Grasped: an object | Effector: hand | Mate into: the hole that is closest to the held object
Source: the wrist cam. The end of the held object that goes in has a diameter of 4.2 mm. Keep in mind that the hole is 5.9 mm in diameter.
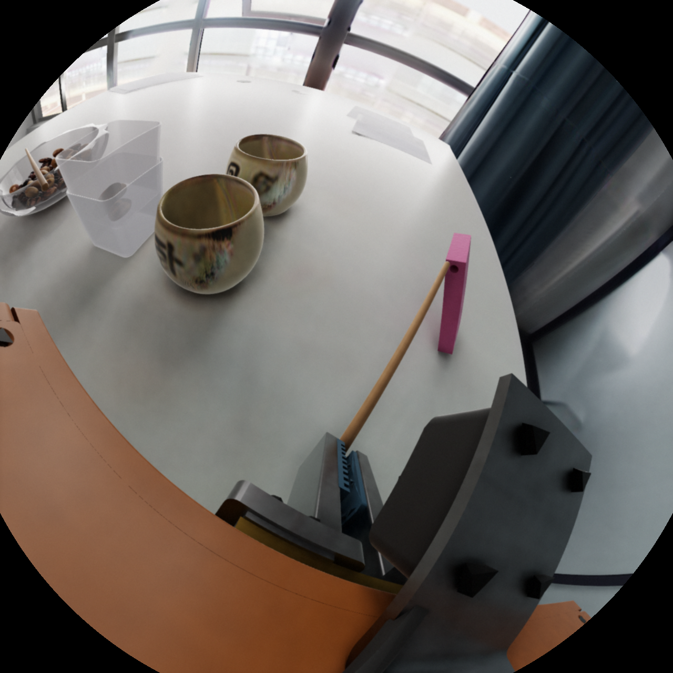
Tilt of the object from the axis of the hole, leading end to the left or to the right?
right
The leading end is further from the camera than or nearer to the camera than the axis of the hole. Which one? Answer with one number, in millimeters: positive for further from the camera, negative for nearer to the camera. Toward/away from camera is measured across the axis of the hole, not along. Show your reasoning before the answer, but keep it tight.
Leading end at (447, 262), hole at (454, 269)
Gap along the axis ≈ 4.6 mm
Pushed straight in, it lands at (448, 258)
Its miss has a component of 8.0 px nearer to the camera
Scale that way ≈ 1.31 px/mm
Offset = 8.0 / 1.31 = 6.1 mm
Final answer: -6.1
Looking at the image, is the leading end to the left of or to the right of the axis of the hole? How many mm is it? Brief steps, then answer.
Leading end at (447, 262), hole at (454, 269)
Gap along the axis ≈ 4.6 mm
Pushed straight in, it lands at (448, 258)
Its miss has a component of 7.7 px to the left
Scale that way ≈ 1.55 px/mm
Offset = 7.7 / 1.55 = 5.0 mm
Final answer: 5.0 mm left
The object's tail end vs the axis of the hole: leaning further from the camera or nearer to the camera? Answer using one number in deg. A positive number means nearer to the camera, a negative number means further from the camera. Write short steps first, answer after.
Leading end at (447, 262)
50 mm back along its center line: (415, 325)
If it were straight, that would be at (430, 314)
The difference has a component of 18.8 px further from the camera
At about 1.41 px/mm, that's 18.8 / 1.41 = 13.3 mm
Its tail end leans asin(13.3 / 50) = 15° that way, so its leading end points nearer to the camera
Final answer: -15
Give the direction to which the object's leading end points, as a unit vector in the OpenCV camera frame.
[0.54, -0.79, 0.27]
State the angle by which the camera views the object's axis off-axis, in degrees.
48
